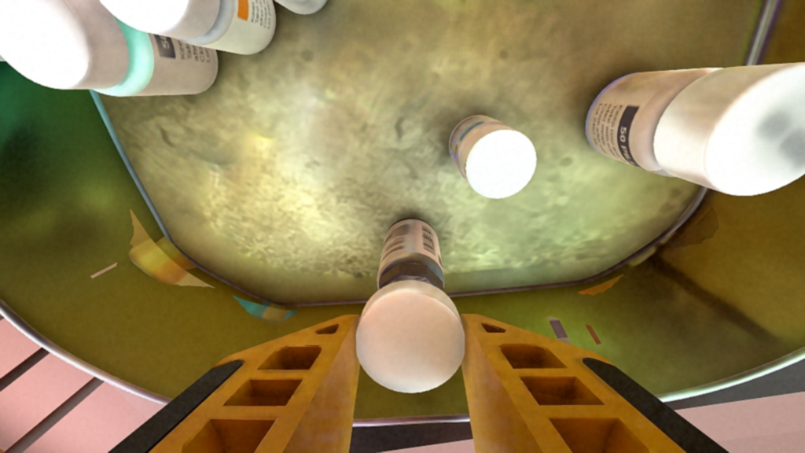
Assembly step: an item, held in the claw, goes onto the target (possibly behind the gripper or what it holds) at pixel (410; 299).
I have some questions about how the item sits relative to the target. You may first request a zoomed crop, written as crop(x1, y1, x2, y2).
crop(260, 190, 490, 420)
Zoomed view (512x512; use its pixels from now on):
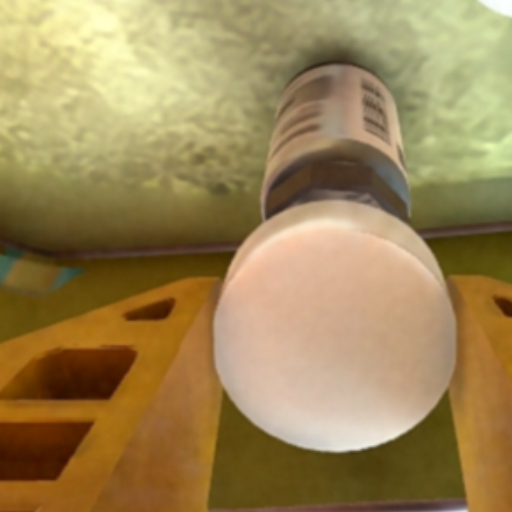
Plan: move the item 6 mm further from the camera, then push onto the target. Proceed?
Not yet. Tilt the item's tail end 14° further from the camera, pivoting on its leading end. Then make that move, and guide it straight on.
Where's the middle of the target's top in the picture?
(335, 243)
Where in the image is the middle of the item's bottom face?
(334, 304)
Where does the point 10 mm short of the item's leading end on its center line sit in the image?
(334, 343)
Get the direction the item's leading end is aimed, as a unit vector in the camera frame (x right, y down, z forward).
[0.02, -0.19, 0.98]
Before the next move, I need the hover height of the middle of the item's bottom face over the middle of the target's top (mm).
21 mm
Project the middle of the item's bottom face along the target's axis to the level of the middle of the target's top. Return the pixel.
(335, 217)
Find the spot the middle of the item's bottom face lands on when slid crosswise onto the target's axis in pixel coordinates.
(333, 332)
